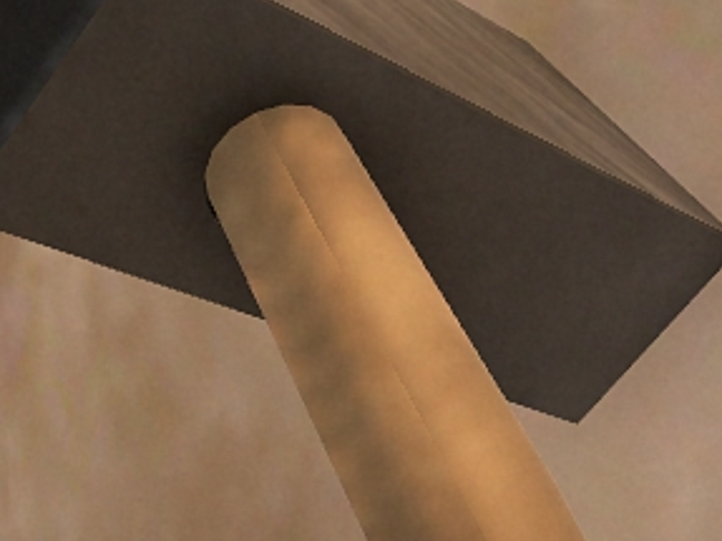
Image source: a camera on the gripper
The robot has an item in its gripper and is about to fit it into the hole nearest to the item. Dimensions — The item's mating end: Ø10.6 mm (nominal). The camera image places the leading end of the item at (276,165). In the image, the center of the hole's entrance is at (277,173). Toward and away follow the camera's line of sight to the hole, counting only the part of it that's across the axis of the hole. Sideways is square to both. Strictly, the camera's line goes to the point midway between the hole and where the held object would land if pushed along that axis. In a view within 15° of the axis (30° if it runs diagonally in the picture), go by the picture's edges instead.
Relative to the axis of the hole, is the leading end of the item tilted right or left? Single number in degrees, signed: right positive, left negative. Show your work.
Leading end at (276,165)
30 mm back along its center line: (448,489)
If it were straight, that would be at (497,472)
The difference has a component of 49.0 px left
At about 17.71 px/mm, that's 49.0 / 17.71 = 2.8 mm
Its rear end leans asin(2.8 / 30) = 5° that way, so its leading end points right
Answer: 5
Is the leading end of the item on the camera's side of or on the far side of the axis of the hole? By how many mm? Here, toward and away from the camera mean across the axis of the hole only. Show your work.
Leading end at (276,165), hole at (277,173)
Gap along the axis ≈ 2.4 mm
Pushed straight in, it lands at (262,146)
Its miss has a component of 31.1 px towards the camera
Scale that way ≈ 9.52 px/mm
Offset = 31.1 / 9.52 = 3.3 mm
Answer: Camera's side, 3.3 mm
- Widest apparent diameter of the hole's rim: 157 px
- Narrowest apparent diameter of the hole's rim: 110 px
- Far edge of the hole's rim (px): (308,217)
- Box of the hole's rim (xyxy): [205, 108, 347, 235]
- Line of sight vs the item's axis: 43 degrees
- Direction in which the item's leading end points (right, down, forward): [-0.25, -0.58, 0.78]
